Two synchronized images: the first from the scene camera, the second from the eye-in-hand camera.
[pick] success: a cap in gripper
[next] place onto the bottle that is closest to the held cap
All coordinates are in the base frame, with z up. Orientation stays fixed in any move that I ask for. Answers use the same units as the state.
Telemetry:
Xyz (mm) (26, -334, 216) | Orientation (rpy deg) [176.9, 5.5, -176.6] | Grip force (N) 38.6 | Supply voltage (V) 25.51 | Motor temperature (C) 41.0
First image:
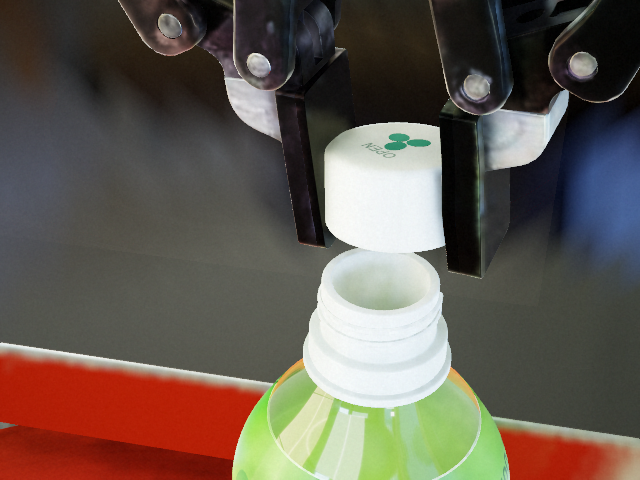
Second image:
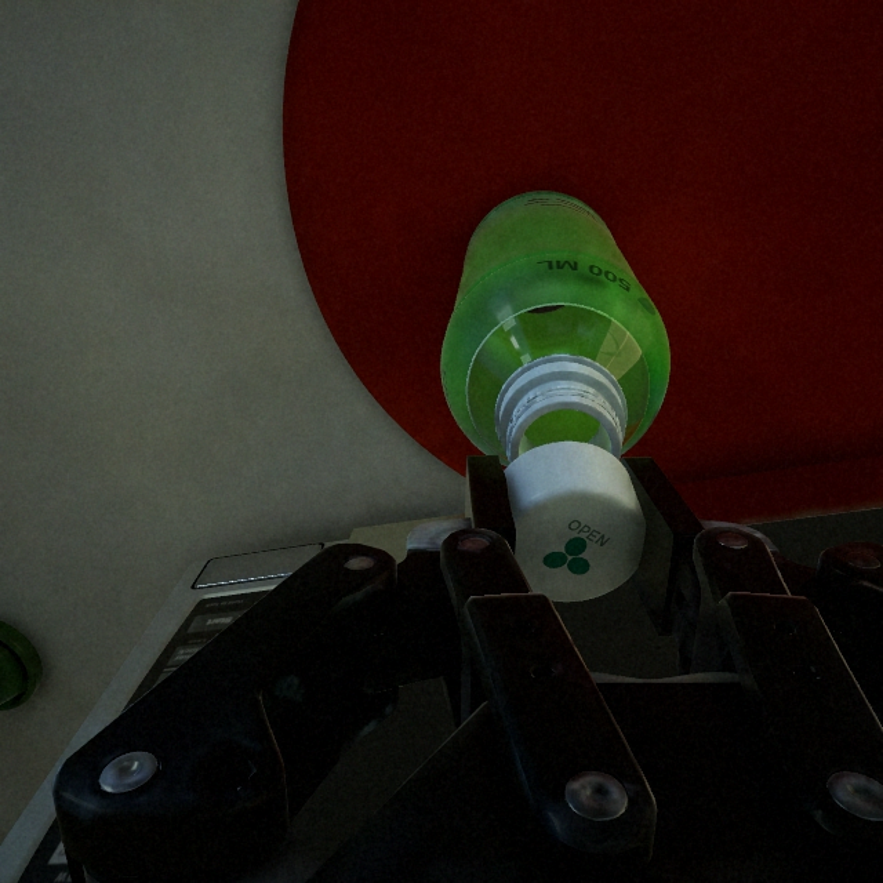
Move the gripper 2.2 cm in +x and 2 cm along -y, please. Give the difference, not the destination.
(22, -20, 0)

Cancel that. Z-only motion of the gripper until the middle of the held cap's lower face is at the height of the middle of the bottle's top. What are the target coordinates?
(26, -334, 205)
